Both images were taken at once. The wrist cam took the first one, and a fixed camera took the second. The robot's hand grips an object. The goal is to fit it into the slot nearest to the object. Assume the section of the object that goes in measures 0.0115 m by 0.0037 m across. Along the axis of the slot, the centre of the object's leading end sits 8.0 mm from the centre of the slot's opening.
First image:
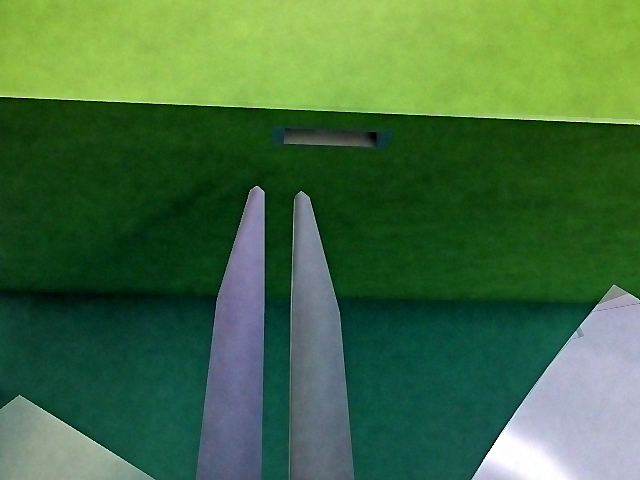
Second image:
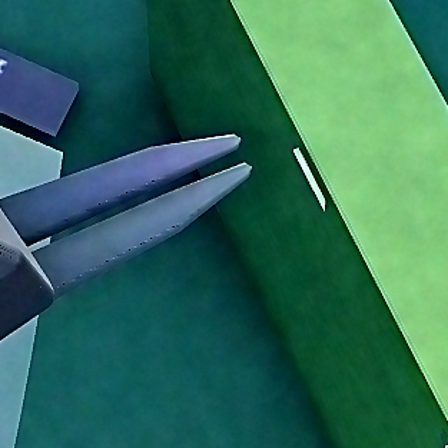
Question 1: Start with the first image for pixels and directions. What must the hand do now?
Swing the object's back end 4 degrees closer to the camera, pivoting on its leading end. Shift the object 6.6 mm right and 2.9 mm farther from the camera. Then guide it straight in.
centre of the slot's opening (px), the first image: (332, 138)
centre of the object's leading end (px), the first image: (278, 187)
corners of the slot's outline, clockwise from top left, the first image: (285, 128), (382, 132), (376, 147), (283, 143)
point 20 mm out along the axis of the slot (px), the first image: (333, 290)
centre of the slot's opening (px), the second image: (308, 174)
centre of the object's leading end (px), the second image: (247, 152)
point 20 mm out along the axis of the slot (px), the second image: (196, 221)
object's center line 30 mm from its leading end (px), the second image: (77, 227)
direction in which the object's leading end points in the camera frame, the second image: [0.90, -0.39, 0.20]
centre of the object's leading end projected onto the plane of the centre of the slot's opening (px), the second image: (291, 134)
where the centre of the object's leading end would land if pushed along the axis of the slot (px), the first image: (279, 127)
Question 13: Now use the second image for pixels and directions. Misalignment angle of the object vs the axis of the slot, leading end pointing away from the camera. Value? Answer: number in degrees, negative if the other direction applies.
-3
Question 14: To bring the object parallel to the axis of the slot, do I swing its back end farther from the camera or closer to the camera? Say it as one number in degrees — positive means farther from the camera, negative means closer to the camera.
-3
